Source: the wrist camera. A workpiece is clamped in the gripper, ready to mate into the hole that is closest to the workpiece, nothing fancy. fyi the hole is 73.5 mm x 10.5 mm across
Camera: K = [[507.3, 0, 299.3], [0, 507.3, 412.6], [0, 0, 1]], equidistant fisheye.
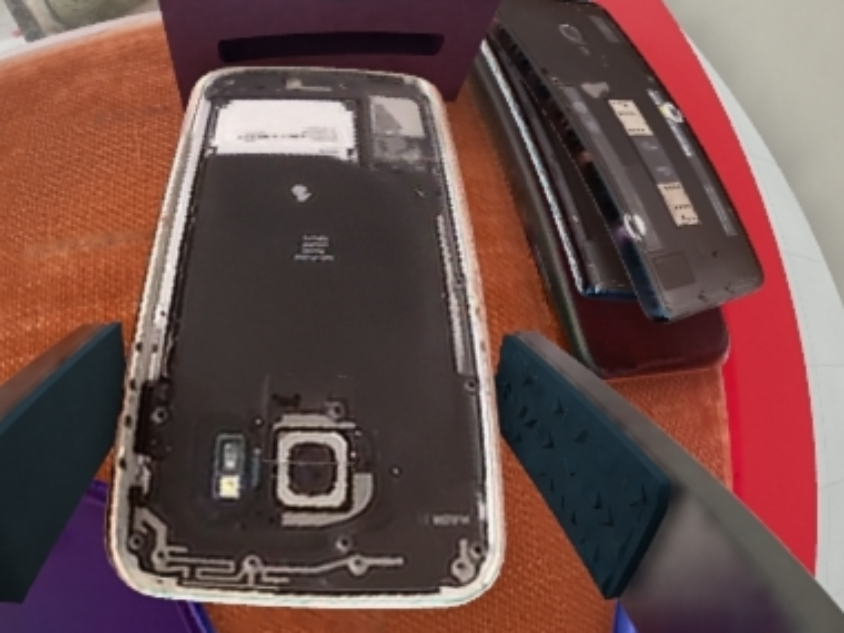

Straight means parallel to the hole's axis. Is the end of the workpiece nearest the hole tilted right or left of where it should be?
right
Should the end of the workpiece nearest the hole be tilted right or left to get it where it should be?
left
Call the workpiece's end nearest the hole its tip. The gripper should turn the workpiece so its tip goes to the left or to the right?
So the tip goes to the left.
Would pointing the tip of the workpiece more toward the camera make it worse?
No
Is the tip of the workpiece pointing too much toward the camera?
No
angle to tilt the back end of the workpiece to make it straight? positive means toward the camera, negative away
-14°
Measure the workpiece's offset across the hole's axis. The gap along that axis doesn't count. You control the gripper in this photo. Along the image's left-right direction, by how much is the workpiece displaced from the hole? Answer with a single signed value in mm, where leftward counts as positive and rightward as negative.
+7.6 mm
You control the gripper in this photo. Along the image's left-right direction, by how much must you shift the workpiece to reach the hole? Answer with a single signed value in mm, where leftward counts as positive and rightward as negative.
-7.6 mm
